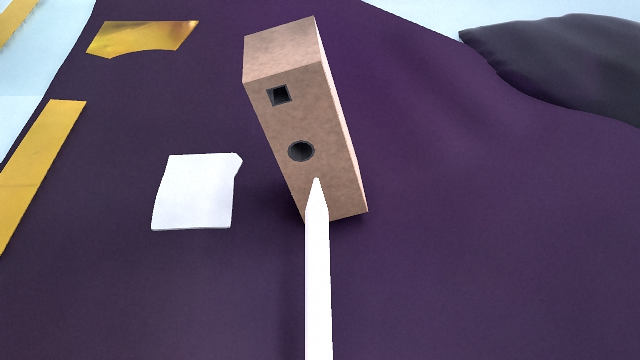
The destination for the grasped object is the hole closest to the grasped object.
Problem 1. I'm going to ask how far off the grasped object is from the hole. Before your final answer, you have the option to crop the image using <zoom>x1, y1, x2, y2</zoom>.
<zoom>240, 80, 400, 240</zoom>
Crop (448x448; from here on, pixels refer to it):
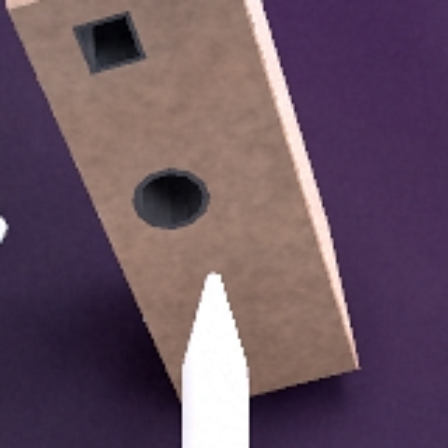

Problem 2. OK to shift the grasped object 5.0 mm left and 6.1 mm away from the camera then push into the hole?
Not yet. Tilt the grasped object's back end 5 deg right and 13 deg towards the camera, pivoting on its leading end. Then make that move, and push it straight in.

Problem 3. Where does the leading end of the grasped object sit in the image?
(213, 274)

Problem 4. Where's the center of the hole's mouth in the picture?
(171, 199)

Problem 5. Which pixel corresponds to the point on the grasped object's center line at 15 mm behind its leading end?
(214, 366)

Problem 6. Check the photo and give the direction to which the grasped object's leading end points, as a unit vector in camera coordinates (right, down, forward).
[-0.02, -0.82, 0.58]

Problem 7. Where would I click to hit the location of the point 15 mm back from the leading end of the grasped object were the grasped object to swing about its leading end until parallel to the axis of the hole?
(222, 350)

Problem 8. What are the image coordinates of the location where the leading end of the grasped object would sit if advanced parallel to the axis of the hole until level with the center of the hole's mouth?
(200, 165)
